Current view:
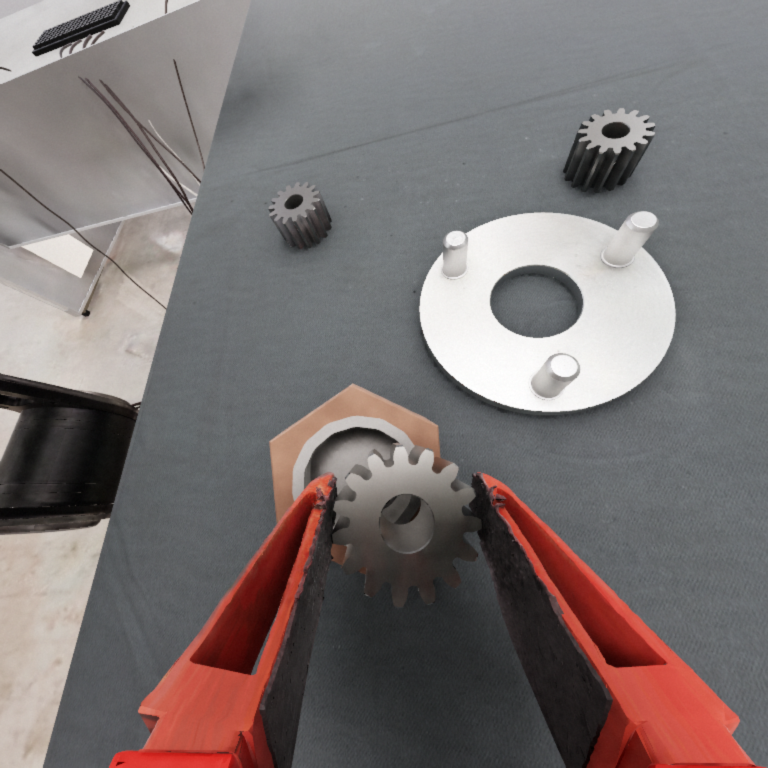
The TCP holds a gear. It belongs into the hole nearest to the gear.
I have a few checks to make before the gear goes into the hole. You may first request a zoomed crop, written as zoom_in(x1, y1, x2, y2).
zoom_in(270, 320, 580, 630)
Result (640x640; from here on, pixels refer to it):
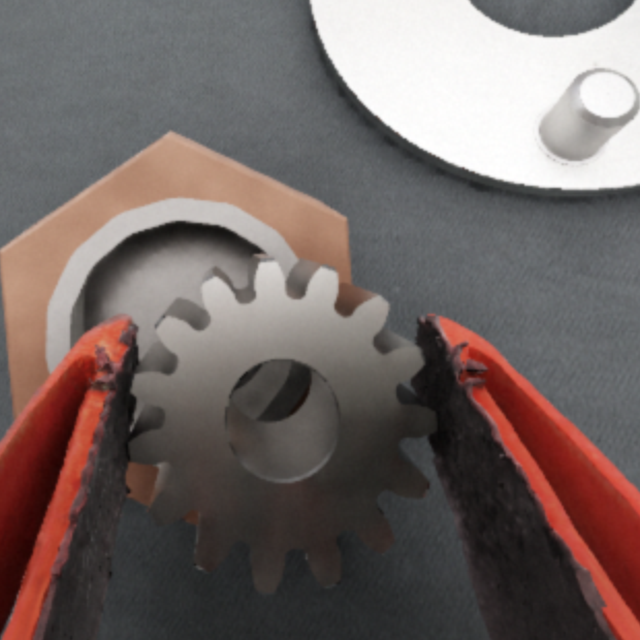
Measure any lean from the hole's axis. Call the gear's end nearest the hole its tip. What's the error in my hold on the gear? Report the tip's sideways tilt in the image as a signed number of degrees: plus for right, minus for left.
2°
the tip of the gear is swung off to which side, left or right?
right
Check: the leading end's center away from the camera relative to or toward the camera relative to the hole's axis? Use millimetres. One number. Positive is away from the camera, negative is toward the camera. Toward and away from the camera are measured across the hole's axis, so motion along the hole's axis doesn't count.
7.2
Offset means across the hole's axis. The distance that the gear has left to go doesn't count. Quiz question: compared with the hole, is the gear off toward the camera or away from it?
Away from it
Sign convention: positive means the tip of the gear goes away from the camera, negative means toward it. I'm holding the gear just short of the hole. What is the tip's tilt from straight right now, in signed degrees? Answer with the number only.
12
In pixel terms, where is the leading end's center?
[268, 376]
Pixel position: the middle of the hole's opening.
[185, 334]
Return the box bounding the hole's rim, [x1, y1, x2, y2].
[70, 220, 297, 445]
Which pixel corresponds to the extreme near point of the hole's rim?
[164, 222]
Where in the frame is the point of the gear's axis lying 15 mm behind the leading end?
[275, 398]
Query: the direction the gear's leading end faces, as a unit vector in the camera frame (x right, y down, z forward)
[-0.02, 0.18, 0.98]
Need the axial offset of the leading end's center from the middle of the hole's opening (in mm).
8.9
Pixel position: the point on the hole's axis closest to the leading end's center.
[185, 353]
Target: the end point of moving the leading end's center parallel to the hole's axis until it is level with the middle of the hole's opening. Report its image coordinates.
[261, 355]
